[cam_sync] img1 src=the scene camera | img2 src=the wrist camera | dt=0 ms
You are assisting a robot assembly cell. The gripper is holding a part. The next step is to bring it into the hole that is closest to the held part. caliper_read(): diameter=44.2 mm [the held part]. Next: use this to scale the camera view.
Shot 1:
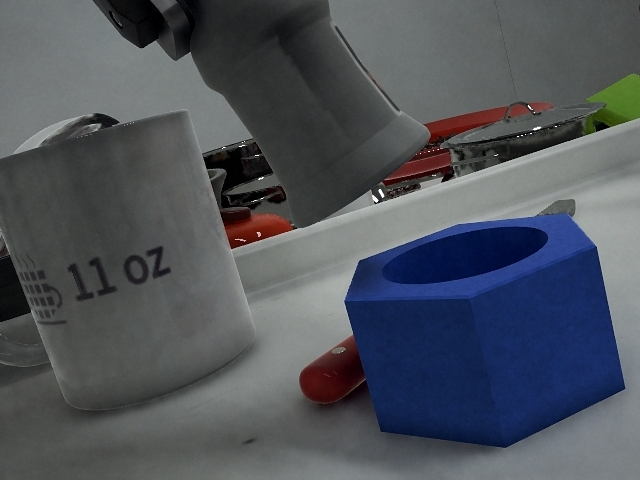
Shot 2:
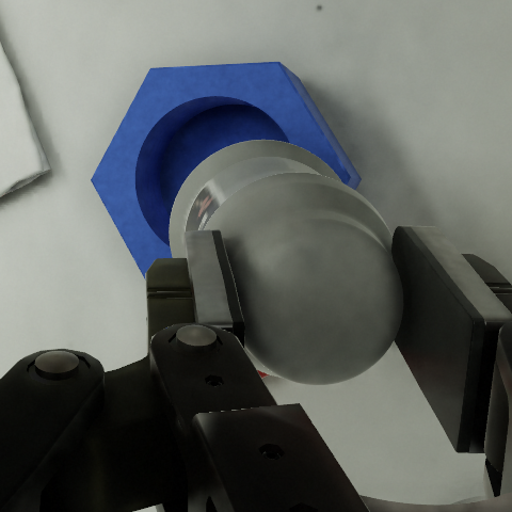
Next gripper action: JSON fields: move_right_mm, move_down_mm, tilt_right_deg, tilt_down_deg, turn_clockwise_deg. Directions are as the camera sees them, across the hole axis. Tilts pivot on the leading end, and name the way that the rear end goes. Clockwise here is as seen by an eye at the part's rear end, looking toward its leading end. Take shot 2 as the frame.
{"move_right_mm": -17.1, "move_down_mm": -13.0, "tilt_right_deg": -18, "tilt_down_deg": -8, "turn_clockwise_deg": 0}
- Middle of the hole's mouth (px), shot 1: [462, 253]
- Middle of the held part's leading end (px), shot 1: [363, 182]
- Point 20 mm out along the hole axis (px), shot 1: [445, 182]
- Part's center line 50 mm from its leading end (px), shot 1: [255, 26]
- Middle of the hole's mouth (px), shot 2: [214, 178]
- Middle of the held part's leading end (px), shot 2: [261, 231]
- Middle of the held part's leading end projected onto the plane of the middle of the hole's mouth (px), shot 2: [277, 227]
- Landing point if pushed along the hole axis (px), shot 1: [386, 267]

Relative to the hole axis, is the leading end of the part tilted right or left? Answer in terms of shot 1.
Right

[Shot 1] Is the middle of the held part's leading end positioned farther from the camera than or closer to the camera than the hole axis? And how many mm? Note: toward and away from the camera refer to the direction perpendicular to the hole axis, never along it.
Farther, 4 mm

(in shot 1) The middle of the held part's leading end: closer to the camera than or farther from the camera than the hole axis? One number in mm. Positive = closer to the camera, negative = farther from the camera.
-4
